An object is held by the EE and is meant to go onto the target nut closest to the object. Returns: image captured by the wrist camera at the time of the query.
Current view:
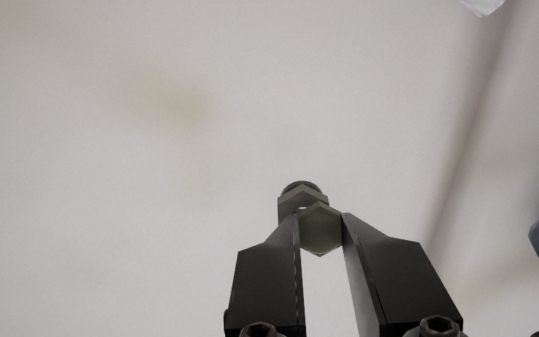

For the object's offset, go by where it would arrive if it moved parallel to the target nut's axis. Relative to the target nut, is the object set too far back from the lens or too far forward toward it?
Too far back from the lens, 1.5 mm.
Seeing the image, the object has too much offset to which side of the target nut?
The right
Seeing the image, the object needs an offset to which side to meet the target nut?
The left
